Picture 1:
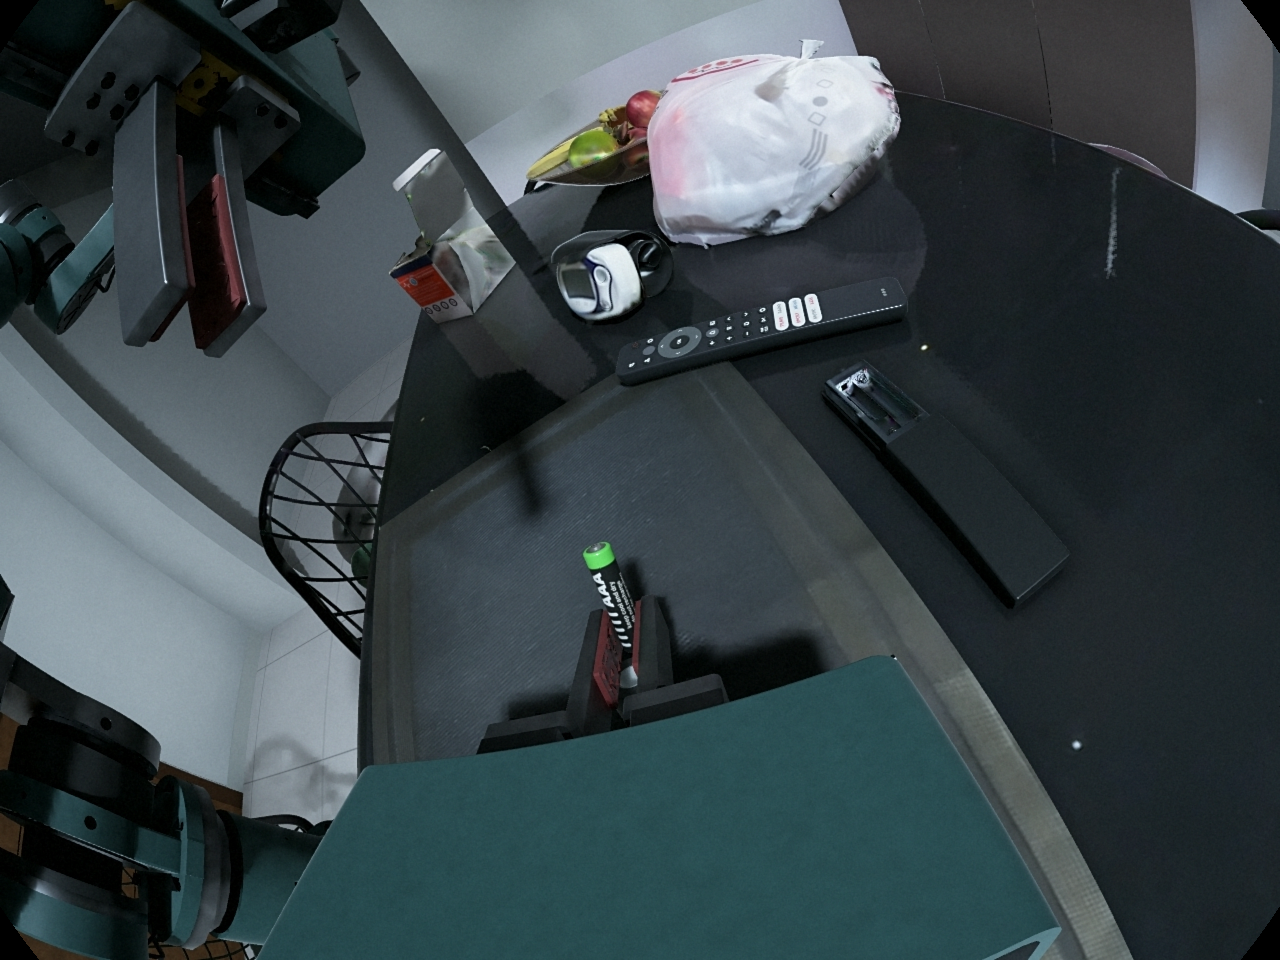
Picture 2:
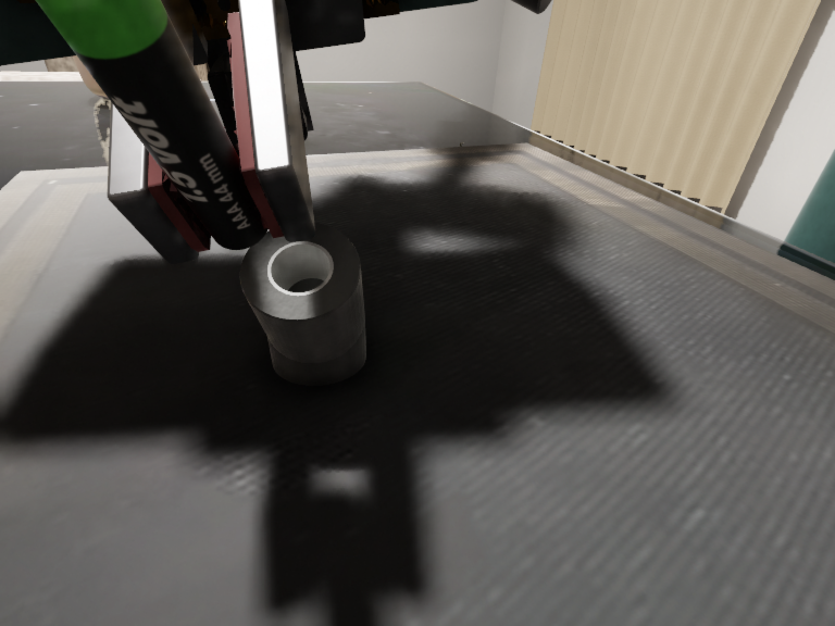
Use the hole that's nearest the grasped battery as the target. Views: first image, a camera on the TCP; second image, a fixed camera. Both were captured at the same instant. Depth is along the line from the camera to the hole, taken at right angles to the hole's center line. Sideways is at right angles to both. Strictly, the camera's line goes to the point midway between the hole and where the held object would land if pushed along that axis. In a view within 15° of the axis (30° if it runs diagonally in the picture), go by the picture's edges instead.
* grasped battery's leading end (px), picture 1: (636,645)
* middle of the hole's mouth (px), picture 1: (632,676)
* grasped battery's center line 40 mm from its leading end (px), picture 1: (599,556)
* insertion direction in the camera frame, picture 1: [0.39, 0.87, 0.30]
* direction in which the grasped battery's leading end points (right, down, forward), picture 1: [0.33, 0.91, 0.24]
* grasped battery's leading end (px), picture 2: (241,227)
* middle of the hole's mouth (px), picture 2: (300,267)
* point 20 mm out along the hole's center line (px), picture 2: (281,203)
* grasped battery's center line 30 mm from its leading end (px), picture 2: (155,86)
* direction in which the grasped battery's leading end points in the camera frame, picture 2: [-0.02, 0.39, 0.92]
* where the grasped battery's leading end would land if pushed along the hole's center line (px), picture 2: (260,270)
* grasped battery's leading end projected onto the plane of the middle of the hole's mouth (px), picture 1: (651,671)
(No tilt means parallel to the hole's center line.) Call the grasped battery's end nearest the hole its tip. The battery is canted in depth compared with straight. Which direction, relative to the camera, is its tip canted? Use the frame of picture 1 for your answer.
Toward the camera
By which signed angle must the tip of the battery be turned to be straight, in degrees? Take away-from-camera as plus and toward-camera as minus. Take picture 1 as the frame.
+3°
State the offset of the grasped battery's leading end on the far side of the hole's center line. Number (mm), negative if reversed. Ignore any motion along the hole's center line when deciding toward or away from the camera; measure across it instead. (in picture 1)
-3.4
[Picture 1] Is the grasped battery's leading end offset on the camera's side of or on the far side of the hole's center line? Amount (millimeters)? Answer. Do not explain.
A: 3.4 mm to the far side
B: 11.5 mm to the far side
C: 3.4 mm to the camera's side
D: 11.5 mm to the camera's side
C
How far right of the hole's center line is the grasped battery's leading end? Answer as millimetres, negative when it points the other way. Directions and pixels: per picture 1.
7.5
